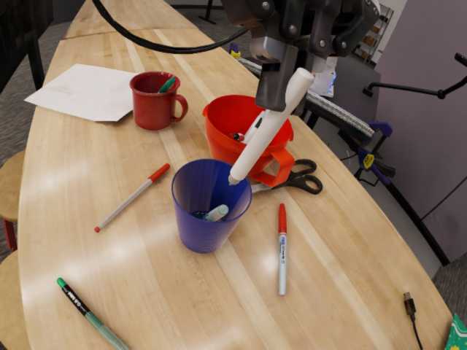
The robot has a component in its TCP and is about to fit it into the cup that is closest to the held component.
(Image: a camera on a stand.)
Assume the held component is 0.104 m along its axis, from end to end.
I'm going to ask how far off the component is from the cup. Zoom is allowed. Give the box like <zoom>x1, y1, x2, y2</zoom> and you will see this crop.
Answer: <zoom>70, 90, 320, 340</zoom>
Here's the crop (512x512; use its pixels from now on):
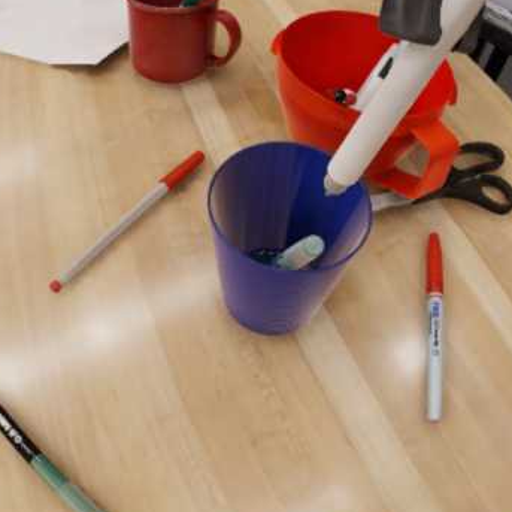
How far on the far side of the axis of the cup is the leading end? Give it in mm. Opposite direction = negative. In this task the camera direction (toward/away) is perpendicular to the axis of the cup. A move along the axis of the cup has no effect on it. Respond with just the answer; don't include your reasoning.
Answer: -29.9
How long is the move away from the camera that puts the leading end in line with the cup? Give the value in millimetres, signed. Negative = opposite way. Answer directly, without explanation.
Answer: +29.9
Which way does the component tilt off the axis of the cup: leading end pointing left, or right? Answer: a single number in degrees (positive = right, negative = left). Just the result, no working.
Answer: -11
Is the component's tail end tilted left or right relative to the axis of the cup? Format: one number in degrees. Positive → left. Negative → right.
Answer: -11
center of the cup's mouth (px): (291, 200)
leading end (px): (326, 195)
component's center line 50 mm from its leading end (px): (387, 106)
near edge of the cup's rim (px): (271, 267)
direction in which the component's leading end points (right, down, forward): [-0.39, 0.58, 0.72]
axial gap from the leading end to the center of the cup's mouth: 44.7 mm
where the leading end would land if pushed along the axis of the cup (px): (306, 258)
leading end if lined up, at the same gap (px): (307, 134)
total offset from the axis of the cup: 32.9 mm
